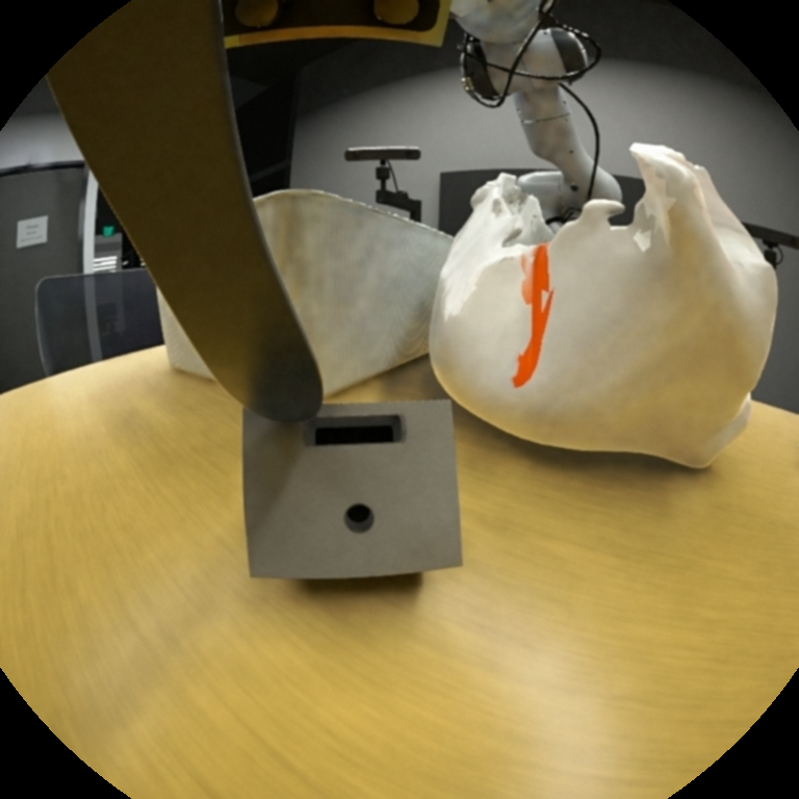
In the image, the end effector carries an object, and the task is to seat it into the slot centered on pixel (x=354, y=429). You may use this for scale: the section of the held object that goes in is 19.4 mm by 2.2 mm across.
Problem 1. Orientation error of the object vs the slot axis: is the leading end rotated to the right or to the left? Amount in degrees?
Right, 1°
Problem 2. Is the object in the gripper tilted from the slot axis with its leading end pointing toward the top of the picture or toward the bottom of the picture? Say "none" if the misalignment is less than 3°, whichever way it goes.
Down
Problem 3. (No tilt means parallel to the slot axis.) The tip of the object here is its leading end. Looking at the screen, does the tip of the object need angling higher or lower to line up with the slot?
Higher
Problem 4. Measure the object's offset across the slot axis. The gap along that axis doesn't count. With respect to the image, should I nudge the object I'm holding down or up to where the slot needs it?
down
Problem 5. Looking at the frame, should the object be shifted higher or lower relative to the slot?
Lower
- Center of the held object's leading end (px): [292, 419]
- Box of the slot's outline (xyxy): [307, 414, 402, 445]
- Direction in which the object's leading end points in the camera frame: [-0.12, 0.34, 0.93]
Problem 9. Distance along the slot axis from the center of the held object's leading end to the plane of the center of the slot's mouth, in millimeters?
Can't tell exactly from nearly end-on: about 0 to 6 mm. A side view would settle it.
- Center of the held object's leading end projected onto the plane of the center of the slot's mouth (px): [293, 419]
